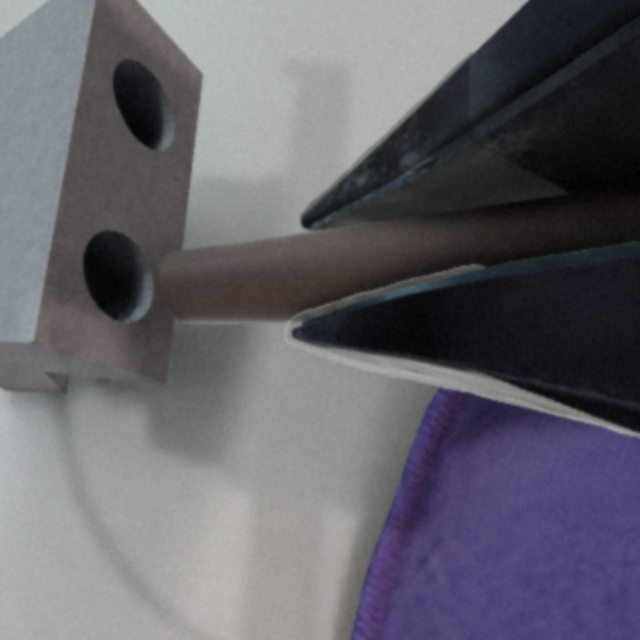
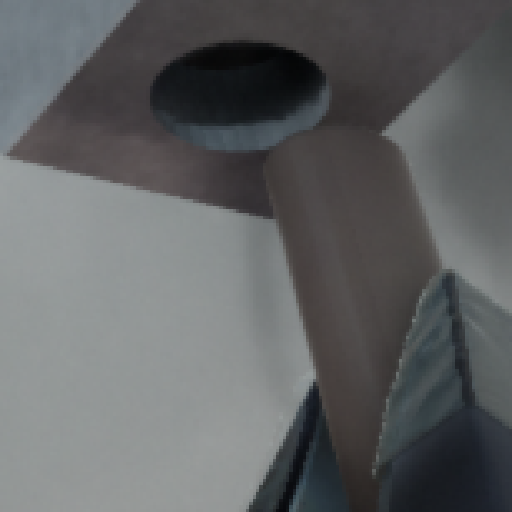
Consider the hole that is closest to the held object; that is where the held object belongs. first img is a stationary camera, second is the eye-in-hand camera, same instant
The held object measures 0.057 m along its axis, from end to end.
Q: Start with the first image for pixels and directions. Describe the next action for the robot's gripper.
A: Shift the held object 2.8 mm up in the image and 9.1 mm toward the camera. Then push it straight in.

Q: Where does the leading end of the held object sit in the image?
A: [182, 288]

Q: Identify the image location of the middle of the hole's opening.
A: [120, 277]

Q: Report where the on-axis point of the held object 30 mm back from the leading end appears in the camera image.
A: [400, 272]

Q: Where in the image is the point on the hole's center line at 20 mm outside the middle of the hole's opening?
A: [237, 264]

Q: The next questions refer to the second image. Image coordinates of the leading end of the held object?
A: [336, 164]

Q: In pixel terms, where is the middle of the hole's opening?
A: [242, 98]

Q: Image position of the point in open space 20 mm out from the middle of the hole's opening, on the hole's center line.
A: [291, 273]

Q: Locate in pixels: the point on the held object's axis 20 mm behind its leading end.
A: [391, 344]

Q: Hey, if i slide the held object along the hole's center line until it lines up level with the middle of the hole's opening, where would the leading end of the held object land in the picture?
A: [320, 117]

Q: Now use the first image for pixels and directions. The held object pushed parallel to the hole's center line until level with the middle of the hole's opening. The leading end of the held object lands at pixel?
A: [152, 290]
